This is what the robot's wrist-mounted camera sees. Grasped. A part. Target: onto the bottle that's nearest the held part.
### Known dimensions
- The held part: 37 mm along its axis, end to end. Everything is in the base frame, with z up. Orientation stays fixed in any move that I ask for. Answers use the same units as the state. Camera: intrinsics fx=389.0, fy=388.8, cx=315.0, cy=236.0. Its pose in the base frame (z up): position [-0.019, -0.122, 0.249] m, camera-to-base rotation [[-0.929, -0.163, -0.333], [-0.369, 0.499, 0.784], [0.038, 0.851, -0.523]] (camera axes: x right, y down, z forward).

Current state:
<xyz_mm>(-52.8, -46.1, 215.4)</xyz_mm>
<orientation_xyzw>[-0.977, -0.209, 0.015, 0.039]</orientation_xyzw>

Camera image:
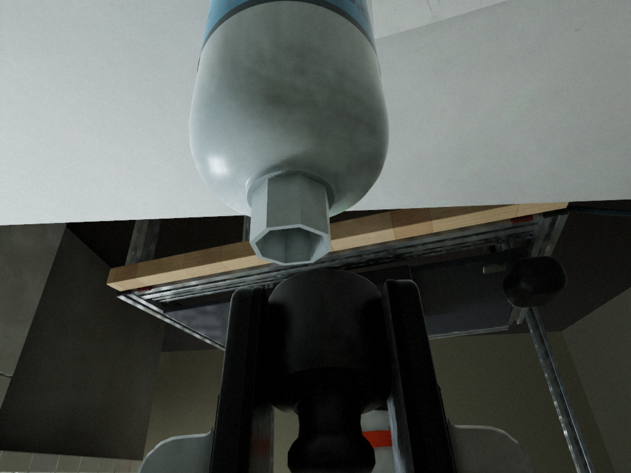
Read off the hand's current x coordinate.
-52.8 mm
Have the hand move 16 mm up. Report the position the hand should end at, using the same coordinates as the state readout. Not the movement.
(-52.8, -46.1, 231.4)
